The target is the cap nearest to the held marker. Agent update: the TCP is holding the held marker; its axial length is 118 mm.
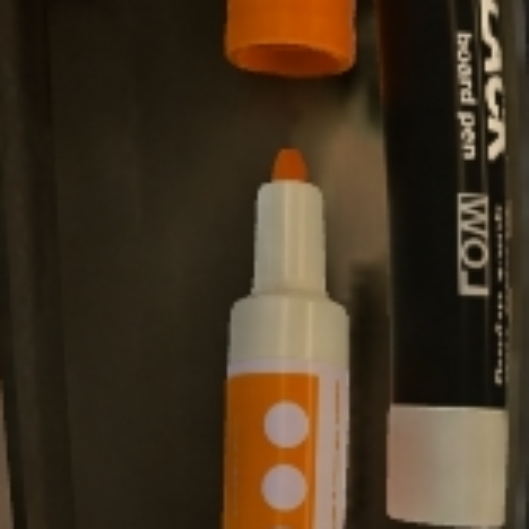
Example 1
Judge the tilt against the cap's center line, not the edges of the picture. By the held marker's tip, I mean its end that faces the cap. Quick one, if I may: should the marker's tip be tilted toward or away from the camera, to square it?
Toward
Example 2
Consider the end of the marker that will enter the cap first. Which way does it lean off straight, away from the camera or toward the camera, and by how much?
Away from the camera, 10.4°
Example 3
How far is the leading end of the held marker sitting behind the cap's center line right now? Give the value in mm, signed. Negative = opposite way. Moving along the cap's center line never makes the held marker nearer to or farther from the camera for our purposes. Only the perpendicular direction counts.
7.0
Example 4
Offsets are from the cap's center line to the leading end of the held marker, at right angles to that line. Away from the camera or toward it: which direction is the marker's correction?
Toward the camera.
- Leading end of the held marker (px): (289, 150)
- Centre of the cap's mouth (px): (289, 60)
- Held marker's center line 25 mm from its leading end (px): (289, 309)
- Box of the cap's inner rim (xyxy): [239, 46, 338, 73]
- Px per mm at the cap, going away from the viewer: 1.9
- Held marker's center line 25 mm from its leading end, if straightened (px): (282, 313)
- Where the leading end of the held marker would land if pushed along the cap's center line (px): (292, 73)
